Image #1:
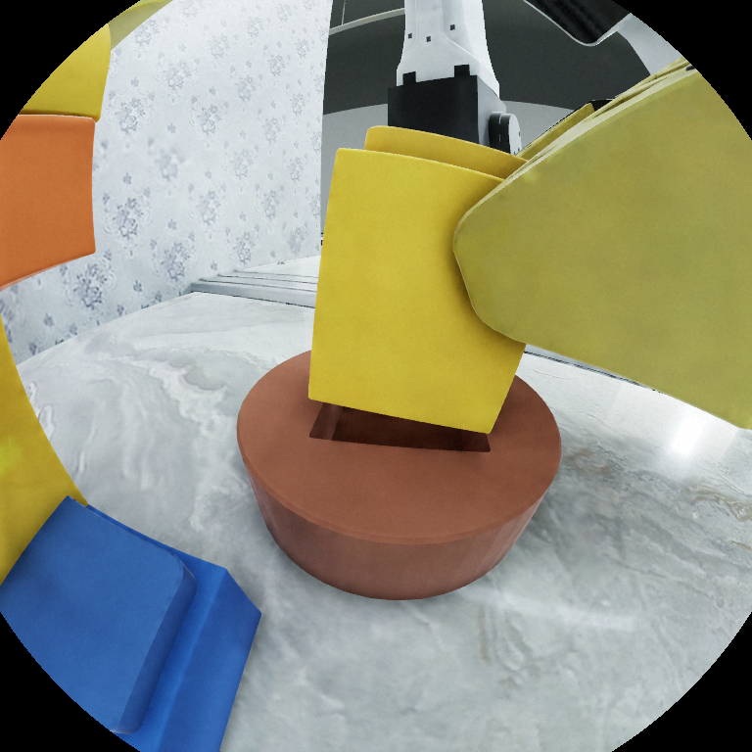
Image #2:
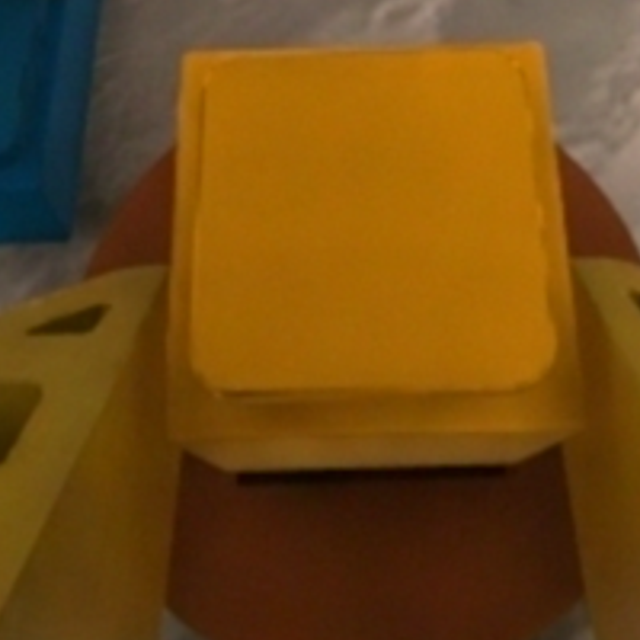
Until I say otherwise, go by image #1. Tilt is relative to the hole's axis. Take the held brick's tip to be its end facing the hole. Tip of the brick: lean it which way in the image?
Right
